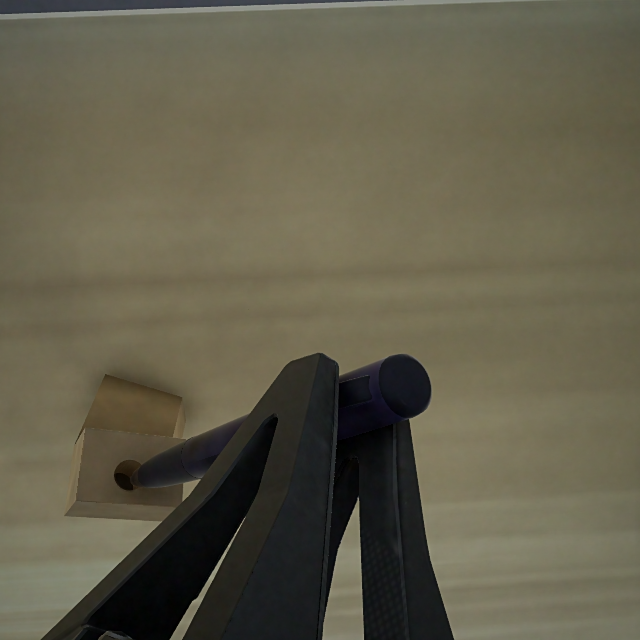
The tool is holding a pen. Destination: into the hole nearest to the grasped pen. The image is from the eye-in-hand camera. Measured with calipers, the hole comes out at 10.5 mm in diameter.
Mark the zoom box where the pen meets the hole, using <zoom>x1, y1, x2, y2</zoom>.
<zoom>90, 400, 200, 510</zoom>
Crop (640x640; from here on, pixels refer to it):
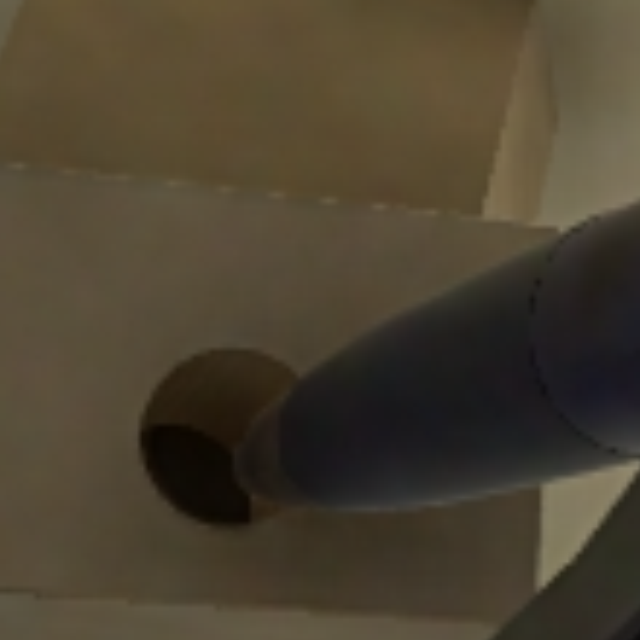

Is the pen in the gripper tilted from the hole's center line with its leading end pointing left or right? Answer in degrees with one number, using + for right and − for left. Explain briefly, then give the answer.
Leading end at (263, 463)
30 mm back along its center line: (490, 384)
If it were straight, that would be at (407, 315)
The difference has a component of 93.4 px right
At about 18.94 px/mm, that's 93.4 / 18.94 = 4.9 mm
Its rear end leans asin(4.9 / 30) = 9° that way, so its leading end points left
=> -9

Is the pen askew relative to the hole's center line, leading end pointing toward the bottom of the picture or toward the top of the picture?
up

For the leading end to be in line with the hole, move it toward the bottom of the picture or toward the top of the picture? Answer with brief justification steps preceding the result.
Leading end at (263, 463), hole at (232, 436)
Gap along the axis ≈ 0.4 mm
Pushed straight in, it lands at (261, 465)
Its miss has a component of 24.9 px toward the bottom of the picture
Scale that way ≈ 17.09 px/mm
Offset = 24.9 / 17.09 = 1.5 mm
=> up

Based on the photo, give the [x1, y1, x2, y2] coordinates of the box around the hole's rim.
[139, 347, 322, 527]

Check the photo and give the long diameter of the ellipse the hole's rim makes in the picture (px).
184

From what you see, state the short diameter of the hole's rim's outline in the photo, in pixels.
178

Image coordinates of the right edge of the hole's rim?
(322, 448)

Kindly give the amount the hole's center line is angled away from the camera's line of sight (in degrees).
20

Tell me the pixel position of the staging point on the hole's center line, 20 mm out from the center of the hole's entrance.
(322, 339)

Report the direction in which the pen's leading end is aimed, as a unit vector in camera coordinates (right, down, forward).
[-0.60, 0.32, 0.73]

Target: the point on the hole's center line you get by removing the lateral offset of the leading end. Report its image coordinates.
(234, 434)
